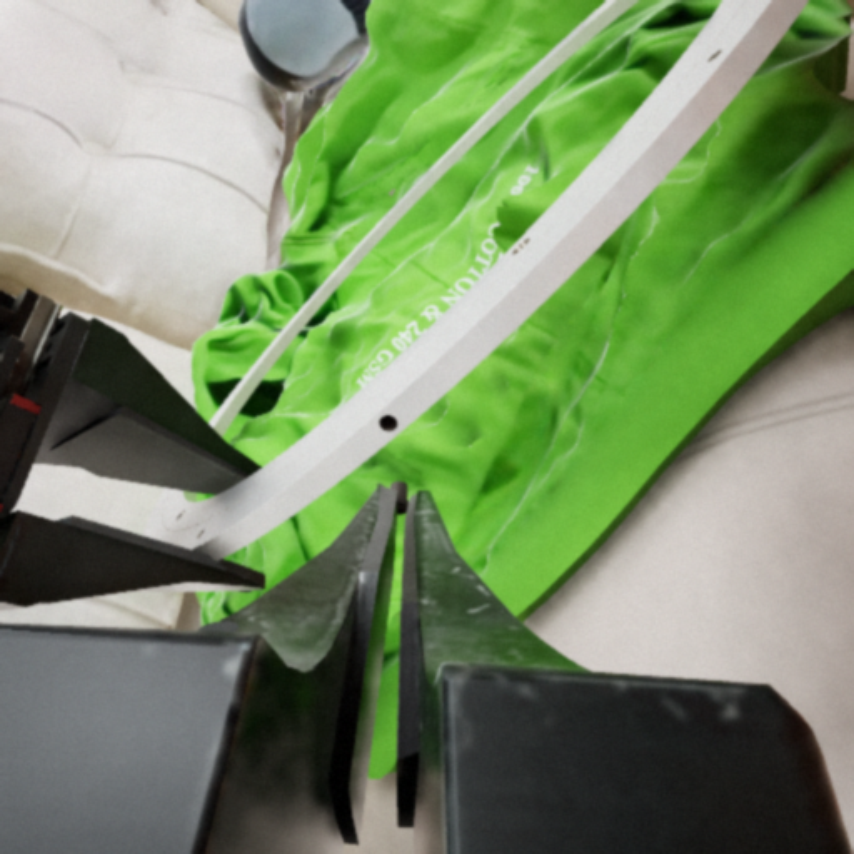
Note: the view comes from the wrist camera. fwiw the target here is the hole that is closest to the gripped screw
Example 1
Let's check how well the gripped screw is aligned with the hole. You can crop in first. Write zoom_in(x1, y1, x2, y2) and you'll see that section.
zoom_in(320, 370, 490, 540)
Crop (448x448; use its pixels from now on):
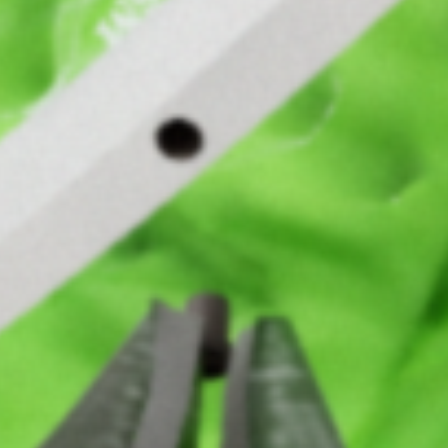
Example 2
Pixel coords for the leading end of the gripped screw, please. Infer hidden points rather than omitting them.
(207, 308)
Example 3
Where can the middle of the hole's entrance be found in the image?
(179, 139)
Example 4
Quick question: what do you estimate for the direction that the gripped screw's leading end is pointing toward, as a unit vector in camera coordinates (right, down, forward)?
[-0.02, -0.63, 0.77]
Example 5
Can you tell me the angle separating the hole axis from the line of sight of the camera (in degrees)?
30°
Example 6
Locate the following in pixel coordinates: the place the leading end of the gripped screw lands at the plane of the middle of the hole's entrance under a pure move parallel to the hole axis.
(215, 253)
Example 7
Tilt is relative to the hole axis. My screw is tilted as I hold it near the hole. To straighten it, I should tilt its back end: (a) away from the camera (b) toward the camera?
b
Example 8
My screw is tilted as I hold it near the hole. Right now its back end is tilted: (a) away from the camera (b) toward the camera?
a
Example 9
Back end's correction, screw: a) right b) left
b
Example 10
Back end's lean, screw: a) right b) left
a
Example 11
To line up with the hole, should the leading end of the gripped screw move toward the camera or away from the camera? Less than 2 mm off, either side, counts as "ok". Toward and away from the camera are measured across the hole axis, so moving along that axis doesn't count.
Toward
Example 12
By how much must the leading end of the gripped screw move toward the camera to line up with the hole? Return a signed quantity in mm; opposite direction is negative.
11.6
